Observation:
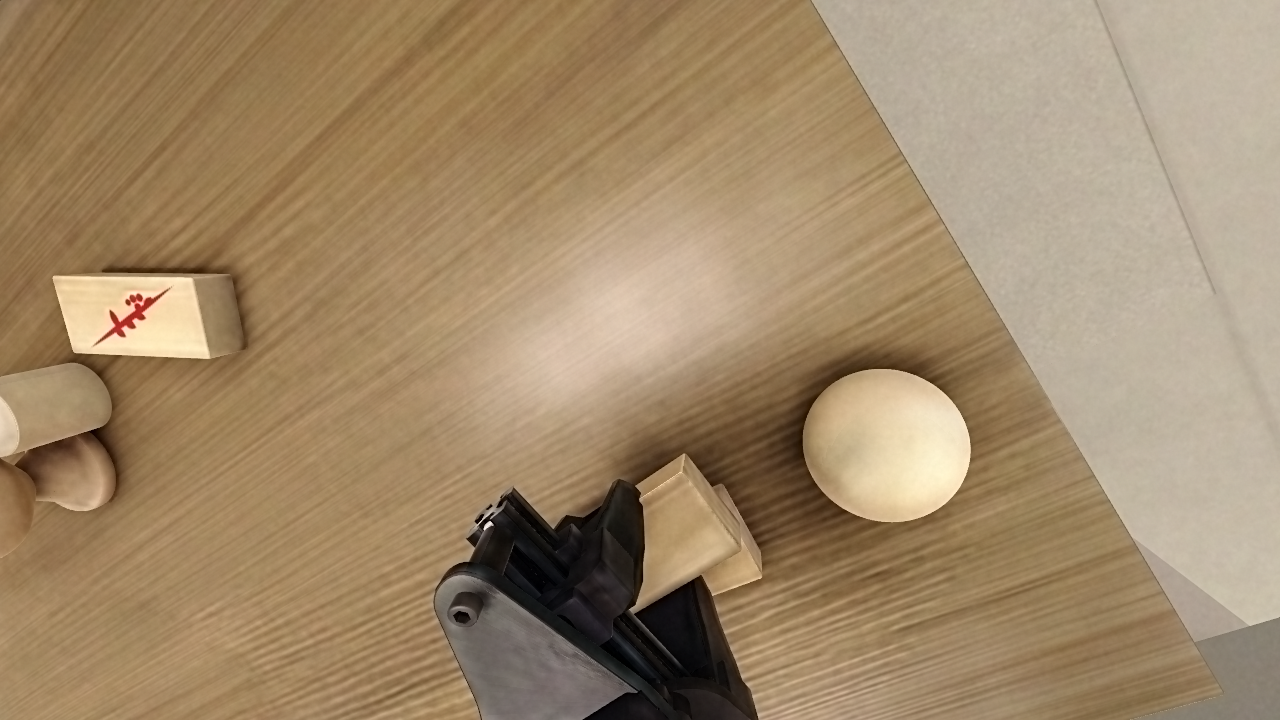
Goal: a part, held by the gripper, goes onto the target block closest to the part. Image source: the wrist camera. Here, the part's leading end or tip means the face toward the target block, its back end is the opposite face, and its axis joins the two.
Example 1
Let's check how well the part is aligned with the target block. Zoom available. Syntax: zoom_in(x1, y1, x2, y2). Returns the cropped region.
zoom_in(440, 160, 1000, 720)
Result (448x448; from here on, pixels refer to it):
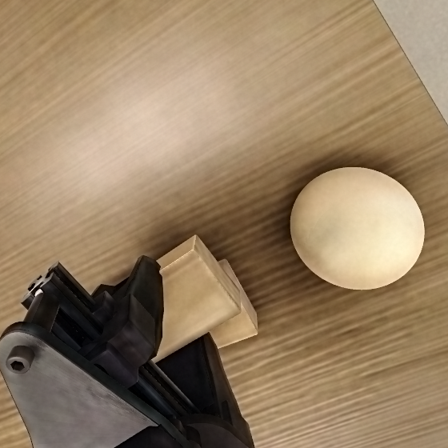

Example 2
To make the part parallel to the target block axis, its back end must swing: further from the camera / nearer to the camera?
Further

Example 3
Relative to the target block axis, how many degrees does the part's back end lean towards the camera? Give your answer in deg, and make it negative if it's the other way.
2

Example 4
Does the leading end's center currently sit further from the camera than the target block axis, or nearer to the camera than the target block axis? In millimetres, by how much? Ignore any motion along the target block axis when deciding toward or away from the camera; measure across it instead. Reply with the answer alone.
Nearer, 22.8 mm

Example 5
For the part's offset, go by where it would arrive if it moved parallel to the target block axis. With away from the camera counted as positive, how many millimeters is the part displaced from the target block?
-22.8 mm

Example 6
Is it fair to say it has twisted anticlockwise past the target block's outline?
Yes

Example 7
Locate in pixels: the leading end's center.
[159, 300]

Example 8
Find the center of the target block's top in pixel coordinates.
[146, 341]

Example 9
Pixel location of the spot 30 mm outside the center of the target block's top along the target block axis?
[128, 397]

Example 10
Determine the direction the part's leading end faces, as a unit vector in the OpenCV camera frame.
[0.15, -0.21, 0.97]

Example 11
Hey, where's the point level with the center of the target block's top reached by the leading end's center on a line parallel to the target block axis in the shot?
[160, 297]

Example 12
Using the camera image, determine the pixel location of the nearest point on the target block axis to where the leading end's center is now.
[145, 345]
